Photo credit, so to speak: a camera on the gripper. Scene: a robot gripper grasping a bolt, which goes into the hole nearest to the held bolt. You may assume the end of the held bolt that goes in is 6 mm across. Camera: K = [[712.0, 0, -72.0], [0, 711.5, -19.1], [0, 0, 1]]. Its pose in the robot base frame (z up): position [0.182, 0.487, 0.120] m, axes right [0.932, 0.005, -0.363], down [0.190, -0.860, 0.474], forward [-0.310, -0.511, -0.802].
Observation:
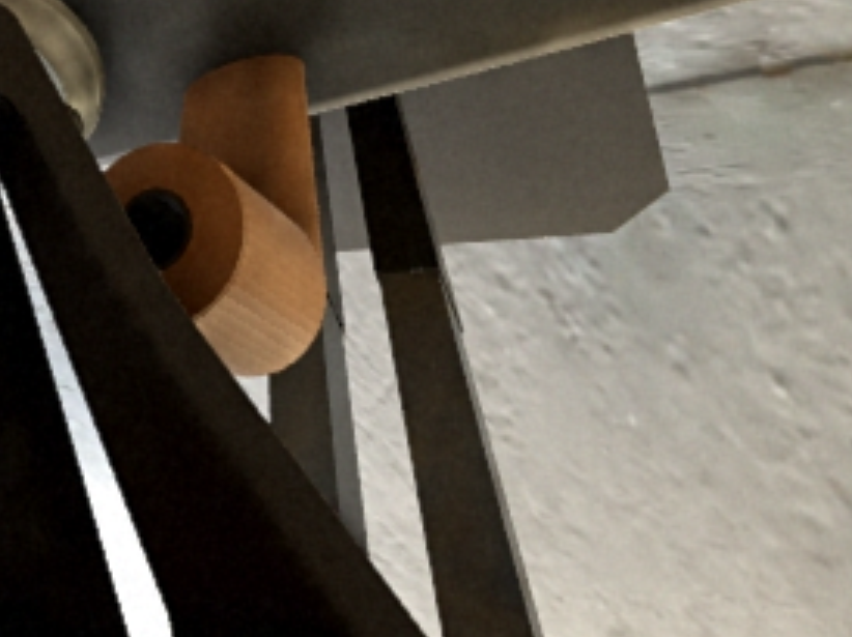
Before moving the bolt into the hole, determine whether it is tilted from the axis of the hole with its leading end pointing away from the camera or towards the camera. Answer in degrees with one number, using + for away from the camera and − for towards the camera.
-6.8
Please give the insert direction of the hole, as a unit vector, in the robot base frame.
[0.59, -0.70, -0.40]
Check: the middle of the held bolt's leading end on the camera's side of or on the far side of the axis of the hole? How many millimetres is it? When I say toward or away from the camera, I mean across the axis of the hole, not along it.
Far side, 11.3 mm
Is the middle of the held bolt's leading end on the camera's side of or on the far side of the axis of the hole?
Far side
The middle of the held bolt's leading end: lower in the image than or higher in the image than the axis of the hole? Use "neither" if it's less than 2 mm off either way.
Higher
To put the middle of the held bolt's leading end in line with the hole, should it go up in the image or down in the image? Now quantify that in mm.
Down, 4.0 mm
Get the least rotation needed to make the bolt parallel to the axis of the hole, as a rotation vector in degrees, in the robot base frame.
[0, 4, -6]
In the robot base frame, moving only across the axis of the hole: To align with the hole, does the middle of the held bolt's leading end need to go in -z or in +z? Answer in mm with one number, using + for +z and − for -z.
9.8
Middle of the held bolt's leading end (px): (69, 132)
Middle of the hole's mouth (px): (152, 228)
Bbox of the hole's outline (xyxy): [121, 194, 185, 265]
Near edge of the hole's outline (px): (179, 248)
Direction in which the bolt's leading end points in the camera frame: [0.77, 0.50, 0.39]
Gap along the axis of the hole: 8.9 mm
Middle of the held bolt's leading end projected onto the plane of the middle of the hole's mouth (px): (108, 160)
